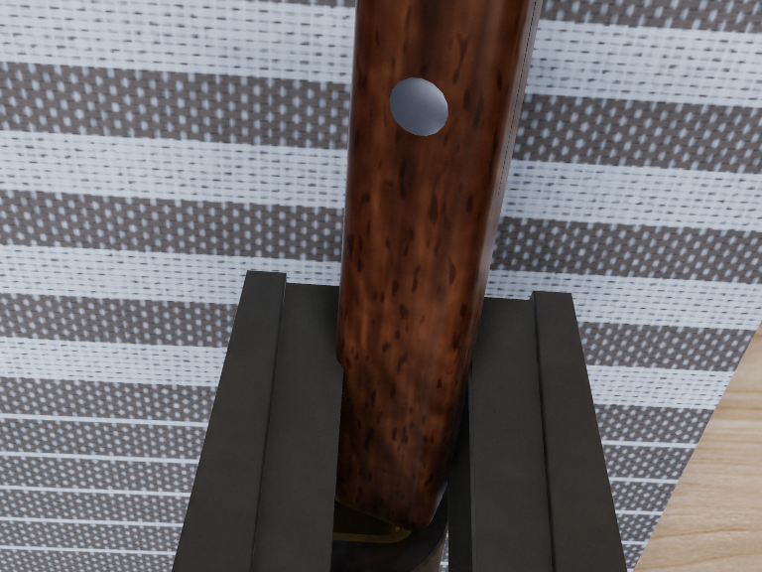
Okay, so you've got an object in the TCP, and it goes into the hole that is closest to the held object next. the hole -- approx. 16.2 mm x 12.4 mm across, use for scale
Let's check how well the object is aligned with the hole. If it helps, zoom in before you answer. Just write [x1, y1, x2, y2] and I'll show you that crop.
[180, 142, 610, 572]
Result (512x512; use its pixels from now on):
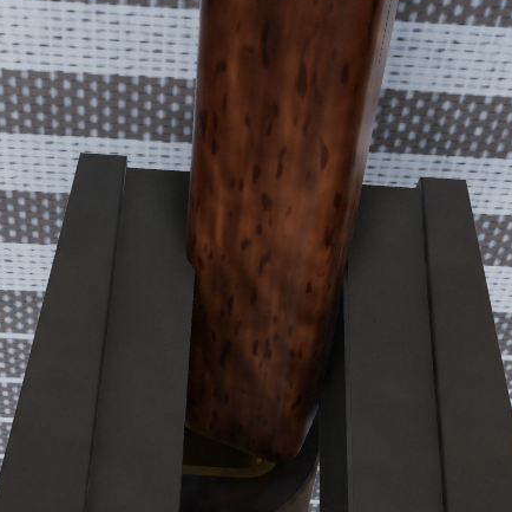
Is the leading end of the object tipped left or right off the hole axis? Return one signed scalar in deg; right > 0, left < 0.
0
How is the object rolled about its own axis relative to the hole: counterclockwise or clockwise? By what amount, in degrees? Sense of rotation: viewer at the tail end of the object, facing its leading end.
clockwise, 21°
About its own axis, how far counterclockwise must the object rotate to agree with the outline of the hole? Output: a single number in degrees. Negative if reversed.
21
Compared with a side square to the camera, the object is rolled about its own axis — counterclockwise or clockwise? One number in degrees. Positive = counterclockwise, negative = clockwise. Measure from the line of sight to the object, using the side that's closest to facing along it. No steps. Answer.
-16
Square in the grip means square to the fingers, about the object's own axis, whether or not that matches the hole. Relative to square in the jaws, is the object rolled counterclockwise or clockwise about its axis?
clockwise
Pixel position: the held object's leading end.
[245, 423]
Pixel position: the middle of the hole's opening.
[199, 418]
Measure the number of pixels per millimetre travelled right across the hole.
8.6
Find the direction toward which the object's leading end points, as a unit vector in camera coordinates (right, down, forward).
[-0.07, 0.75, 0.65]
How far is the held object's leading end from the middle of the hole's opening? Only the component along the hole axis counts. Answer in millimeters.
0 mm
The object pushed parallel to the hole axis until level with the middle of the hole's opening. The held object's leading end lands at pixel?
[245, 423]
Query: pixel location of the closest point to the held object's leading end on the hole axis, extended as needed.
[199, 418]
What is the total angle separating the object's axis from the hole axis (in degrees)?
0°
